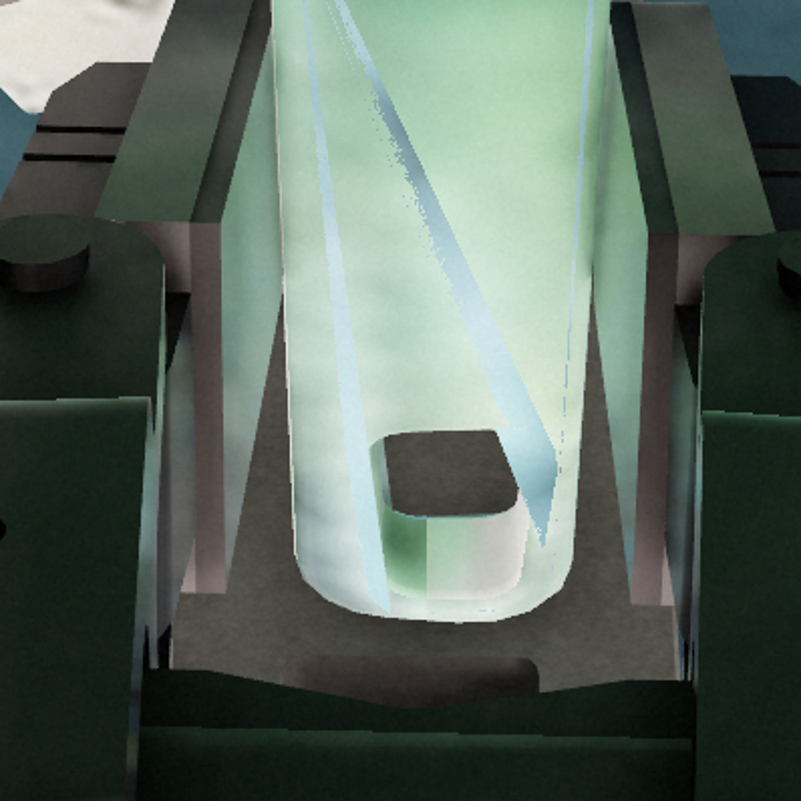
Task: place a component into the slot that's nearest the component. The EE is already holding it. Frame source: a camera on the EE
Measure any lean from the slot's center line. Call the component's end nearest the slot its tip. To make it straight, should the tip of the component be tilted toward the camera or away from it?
The tip should be tilted 3.0° away from the camera.

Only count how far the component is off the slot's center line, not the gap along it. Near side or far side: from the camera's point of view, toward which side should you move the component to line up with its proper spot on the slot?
Near side

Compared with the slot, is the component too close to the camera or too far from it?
Too far

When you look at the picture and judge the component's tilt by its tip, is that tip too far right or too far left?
The tip is too far left.

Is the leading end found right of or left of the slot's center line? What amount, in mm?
3.0 mm right

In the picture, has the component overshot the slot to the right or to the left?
It has overshot to the right.

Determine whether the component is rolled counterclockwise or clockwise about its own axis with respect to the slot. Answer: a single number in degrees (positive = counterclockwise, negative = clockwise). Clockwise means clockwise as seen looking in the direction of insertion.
+0.8
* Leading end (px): (437, 580)
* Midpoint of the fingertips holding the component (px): (439, 175)
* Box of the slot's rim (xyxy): [274, 654, 540, 765]
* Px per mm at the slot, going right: 11.5
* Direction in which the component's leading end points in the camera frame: [-0.01, 0.75, 0.66]
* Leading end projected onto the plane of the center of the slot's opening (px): (442, 692)
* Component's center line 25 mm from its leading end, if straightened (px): (430, 414)
